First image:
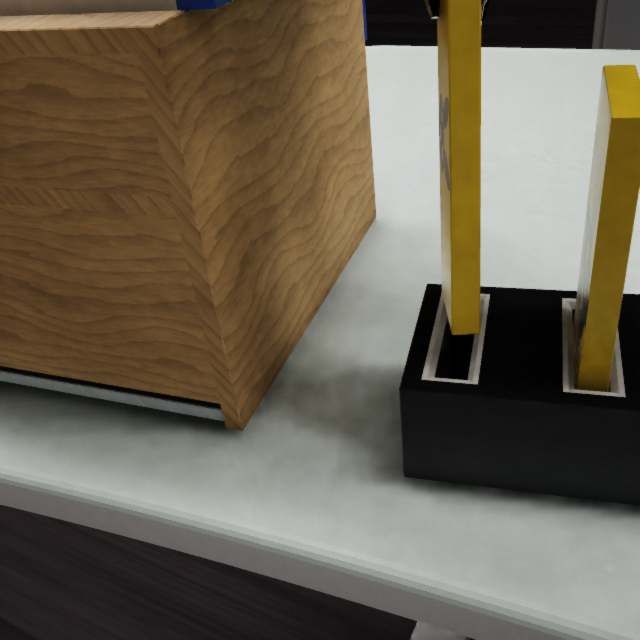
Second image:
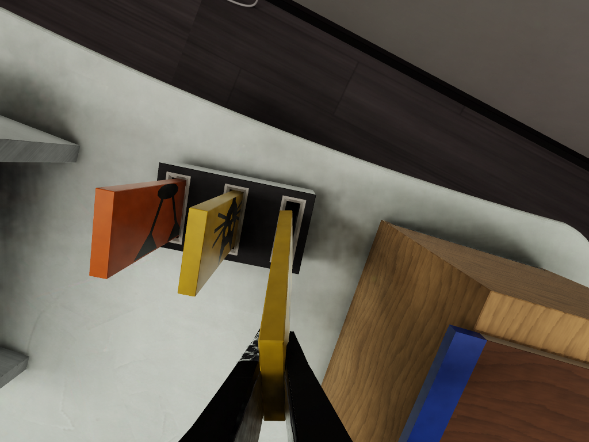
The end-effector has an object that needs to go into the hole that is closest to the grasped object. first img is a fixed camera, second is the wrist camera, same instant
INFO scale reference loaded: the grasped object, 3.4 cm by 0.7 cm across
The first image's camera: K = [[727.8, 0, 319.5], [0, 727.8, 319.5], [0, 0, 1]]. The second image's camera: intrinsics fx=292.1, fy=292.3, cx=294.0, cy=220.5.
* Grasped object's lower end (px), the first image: (459, 311)
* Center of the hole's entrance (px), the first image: (458, 333)
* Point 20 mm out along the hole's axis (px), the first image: (458, 270)
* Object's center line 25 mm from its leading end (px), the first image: (458, 220)
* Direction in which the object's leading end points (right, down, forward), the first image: [0.08, 0.93, 0.35]
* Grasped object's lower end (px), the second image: (286, 237)
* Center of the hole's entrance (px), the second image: (287, 231)
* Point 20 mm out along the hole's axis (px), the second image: (286, 240)
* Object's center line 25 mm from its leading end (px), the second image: (284, 260)
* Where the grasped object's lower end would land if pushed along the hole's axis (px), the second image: (286, 234)
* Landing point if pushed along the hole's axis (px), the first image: (459, 329)
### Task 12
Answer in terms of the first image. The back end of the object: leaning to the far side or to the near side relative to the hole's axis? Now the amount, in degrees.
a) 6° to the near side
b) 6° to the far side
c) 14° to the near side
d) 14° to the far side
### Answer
d
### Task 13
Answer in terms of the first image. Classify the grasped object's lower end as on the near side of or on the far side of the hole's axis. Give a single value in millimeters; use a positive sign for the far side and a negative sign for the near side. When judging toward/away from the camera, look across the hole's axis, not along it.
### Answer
2.0
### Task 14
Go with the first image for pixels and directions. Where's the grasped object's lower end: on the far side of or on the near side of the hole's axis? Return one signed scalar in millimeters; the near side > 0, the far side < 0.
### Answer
-2.0
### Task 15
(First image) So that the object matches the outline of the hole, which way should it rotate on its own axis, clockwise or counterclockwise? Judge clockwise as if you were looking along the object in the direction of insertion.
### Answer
Clockwise
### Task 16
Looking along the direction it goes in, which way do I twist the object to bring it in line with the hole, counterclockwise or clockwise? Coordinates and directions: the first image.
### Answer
Twist it 11° clockwise.
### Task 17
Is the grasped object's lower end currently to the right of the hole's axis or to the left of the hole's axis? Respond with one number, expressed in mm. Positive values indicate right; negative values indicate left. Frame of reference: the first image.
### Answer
0.3
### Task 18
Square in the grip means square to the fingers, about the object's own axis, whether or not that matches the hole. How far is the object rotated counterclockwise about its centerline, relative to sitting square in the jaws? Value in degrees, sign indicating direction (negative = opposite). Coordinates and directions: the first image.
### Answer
0
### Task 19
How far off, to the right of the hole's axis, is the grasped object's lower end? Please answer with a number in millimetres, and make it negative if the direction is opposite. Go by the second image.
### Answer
-0.5
